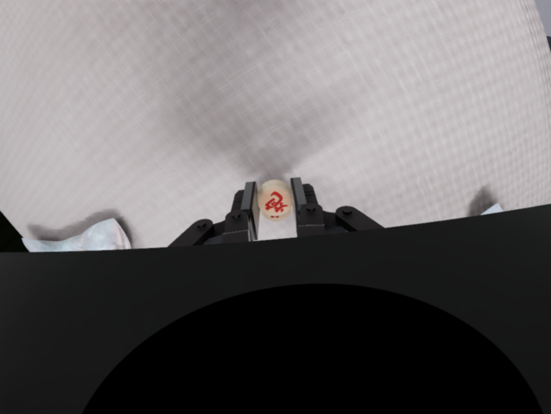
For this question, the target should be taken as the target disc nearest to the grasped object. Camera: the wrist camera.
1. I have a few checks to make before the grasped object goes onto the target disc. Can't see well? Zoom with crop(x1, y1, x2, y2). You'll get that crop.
crop(220, 110, 340, 230)
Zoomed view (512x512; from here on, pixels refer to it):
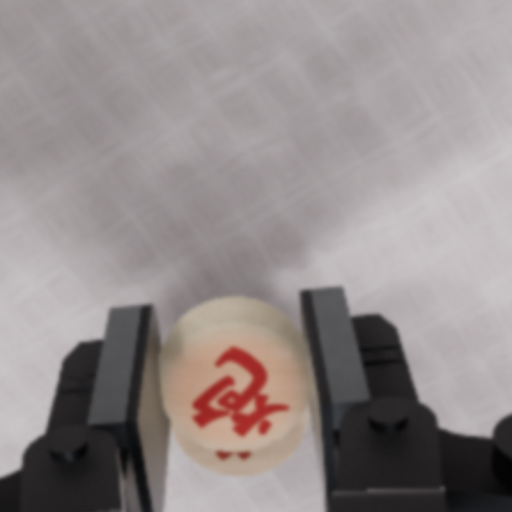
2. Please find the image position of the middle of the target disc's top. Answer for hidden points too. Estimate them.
(237, 423)
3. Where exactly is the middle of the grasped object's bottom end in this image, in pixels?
(234, 358)
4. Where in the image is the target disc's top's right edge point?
(305, 429)
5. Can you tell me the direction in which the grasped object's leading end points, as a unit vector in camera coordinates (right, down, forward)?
[-0.02, -0.53, 0.85]
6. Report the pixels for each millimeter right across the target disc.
5.9
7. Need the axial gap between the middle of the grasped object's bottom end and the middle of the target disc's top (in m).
0.003 m
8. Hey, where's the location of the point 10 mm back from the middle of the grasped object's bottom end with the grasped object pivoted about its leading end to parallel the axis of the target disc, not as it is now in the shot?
(231, 389)
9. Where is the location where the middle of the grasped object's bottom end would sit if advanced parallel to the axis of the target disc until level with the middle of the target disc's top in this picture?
(235, 348)
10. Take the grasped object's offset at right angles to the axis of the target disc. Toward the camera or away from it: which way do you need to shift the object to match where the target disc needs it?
Away
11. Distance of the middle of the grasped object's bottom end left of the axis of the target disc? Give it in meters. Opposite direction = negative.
0.002
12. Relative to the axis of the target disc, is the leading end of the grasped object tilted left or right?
Left
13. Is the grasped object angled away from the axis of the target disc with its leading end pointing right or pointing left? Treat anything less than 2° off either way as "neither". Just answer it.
Left
